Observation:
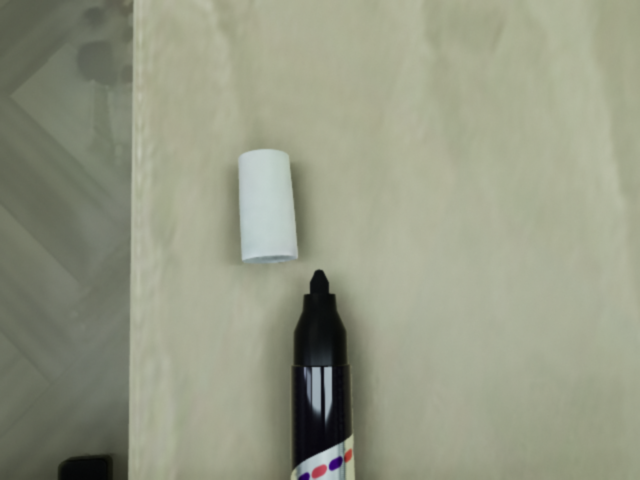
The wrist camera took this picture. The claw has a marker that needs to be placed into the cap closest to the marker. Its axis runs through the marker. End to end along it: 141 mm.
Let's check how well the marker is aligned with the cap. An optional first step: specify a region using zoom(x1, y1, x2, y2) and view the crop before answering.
zoom(170, 140, 460, 430)
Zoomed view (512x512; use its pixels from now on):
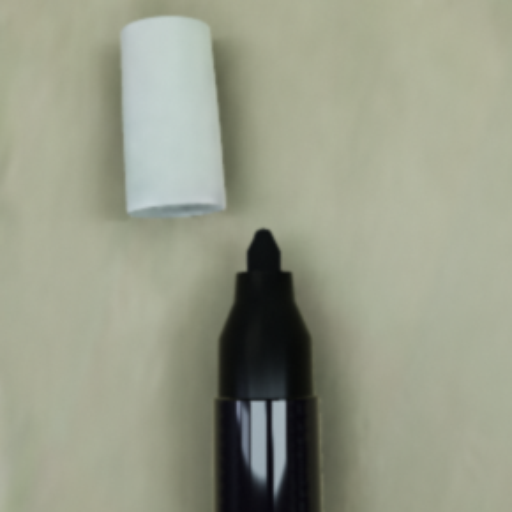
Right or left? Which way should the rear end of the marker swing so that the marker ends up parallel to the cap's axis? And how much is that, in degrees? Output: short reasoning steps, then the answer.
Leading end at [263, 228]
30 mm back along its center line: [266, 447]
If it were straight, that would be at [280, 446]
The difference has a component of 13.8 px left
At about 7.35 px/mm, that's 13.8 / 7.35 = 1.9 mm
Its rear end leans asin(1.9 / 30) = 4° that way, so its leading end points right
Answer: 4° right
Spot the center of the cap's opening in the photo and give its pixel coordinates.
[176, 211]
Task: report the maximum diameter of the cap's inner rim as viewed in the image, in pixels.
96
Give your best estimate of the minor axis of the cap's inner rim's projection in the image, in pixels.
13
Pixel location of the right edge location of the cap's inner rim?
[224, 207]
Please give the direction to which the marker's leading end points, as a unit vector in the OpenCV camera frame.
[-0.02, -0.98, 0.19]
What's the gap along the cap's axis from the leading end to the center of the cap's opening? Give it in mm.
3.8 mm
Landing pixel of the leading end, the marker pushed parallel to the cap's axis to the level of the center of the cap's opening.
[261, 201]
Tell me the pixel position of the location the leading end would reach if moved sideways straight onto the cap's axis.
[178, 236]
